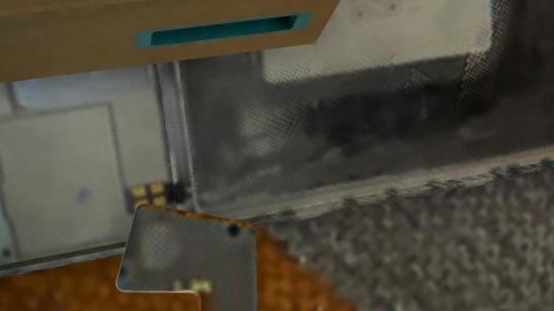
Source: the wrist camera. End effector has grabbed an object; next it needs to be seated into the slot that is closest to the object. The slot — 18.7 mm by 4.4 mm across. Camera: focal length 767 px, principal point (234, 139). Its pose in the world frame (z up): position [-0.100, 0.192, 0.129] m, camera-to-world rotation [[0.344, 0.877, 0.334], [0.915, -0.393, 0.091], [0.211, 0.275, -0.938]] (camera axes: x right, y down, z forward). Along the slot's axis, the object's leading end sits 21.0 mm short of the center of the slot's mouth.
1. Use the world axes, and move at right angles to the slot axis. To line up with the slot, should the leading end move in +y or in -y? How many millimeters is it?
8 mm +y

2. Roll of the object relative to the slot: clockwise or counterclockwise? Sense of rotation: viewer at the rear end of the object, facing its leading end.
clockwise

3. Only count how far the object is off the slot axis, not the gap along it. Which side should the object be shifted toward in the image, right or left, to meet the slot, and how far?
Right, 8 mm

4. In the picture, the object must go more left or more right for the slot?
More right

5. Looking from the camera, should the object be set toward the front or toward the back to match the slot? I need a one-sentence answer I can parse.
It should be set toward the front.

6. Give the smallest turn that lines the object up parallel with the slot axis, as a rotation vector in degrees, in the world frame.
[-6, 3, 11]

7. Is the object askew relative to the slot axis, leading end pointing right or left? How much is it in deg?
12.1 deg right

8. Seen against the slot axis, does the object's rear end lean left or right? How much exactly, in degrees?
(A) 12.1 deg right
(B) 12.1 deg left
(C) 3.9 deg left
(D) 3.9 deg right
B

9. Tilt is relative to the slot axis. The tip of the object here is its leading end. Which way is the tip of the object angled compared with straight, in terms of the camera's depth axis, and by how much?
Away from the camera, 3.6°

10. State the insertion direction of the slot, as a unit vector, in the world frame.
[-0.81, 0.22, -0.54]

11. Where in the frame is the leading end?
(192, 208)

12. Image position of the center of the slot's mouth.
(224, 30)

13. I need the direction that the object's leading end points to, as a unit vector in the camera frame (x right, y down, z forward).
[0.02, -0.95, 0.31]

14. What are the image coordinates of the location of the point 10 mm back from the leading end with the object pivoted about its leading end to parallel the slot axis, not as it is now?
(206, 288)

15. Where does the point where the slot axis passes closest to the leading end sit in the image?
(256, 190)

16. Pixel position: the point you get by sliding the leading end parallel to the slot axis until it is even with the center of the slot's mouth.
(164, 54)
